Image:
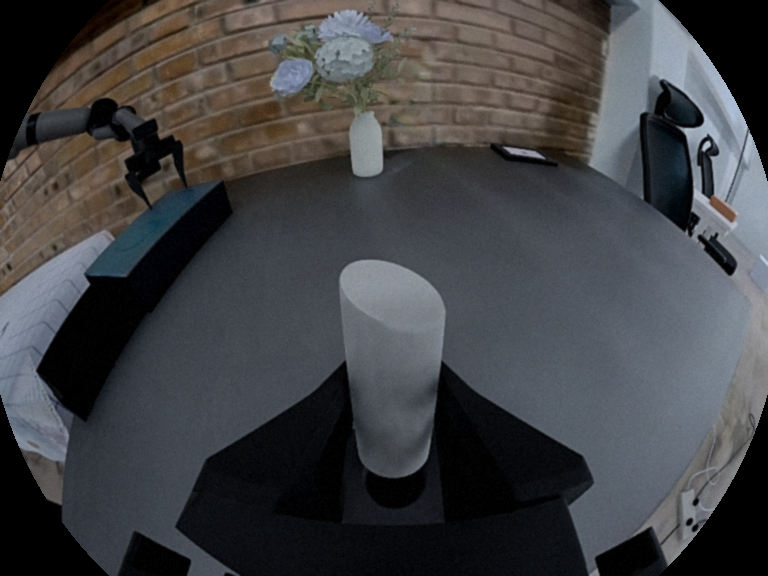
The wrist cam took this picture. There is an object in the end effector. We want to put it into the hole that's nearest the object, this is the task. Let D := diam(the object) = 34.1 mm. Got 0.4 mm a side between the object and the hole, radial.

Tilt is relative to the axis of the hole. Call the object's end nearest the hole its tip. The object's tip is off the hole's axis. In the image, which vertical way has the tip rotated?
Down

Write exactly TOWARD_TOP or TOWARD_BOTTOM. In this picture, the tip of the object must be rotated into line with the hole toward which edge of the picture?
TOWARD_TOP

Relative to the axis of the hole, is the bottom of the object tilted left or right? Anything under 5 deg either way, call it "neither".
neither

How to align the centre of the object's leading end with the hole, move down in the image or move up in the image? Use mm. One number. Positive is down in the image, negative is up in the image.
12.2

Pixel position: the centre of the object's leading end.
(393, 450)

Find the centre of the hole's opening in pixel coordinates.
(394, 477)

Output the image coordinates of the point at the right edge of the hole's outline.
(427, 476)

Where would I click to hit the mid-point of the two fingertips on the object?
(393, 370)

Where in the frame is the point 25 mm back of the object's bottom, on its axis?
(393, 417)

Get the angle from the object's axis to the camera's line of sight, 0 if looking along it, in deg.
35.2

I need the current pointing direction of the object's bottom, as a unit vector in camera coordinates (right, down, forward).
[0.02, 0.93, 0.36]

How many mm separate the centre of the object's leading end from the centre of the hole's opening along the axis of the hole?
Unclear from nearly end-on: about 5 to 21 mm. A look from the side would help.

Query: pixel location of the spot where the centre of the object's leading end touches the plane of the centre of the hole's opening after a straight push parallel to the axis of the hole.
(393, 457)

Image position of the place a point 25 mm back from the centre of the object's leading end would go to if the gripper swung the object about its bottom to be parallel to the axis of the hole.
(393, 437)

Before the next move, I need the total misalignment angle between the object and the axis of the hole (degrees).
23.1
